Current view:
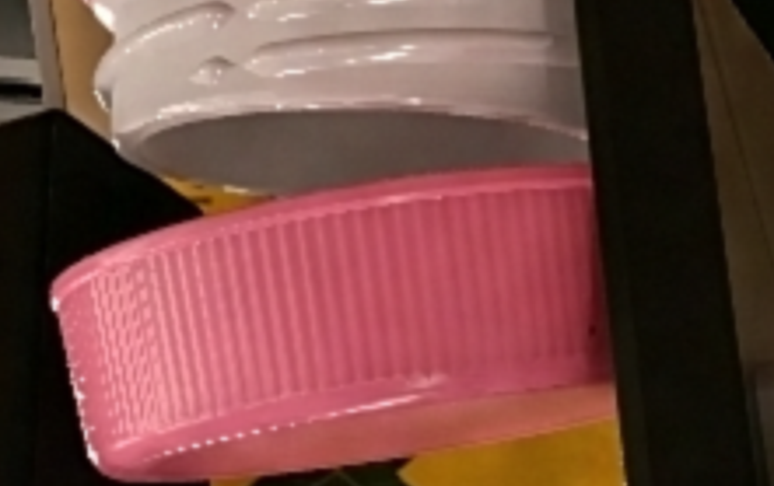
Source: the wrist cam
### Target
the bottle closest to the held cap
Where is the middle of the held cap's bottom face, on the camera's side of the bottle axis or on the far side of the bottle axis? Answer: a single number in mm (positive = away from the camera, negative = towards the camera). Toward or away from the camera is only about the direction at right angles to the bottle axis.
-4.7
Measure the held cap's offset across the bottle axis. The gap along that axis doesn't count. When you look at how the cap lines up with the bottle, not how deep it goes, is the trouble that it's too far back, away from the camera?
No
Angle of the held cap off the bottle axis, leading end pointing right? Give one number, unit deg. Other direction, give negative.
-11
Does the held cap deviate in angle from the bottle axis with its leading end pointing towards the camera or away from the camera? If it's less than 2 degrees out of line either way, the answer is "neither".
neither
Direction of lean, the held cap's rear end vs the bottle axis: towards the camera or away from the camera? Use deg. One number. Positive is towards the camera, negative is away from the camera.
+1
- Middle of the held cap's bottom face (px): (374, 247)
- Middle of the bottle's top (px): (372, 160)
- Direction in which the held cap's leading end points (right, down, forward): [-0.14, -0.97, 0.22]
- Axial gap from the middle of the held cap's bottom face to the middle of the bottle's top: 6.5 mm
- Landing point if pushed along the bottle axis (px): (377, 146)
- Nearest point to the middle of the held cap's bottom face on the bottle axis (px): (370, 258)
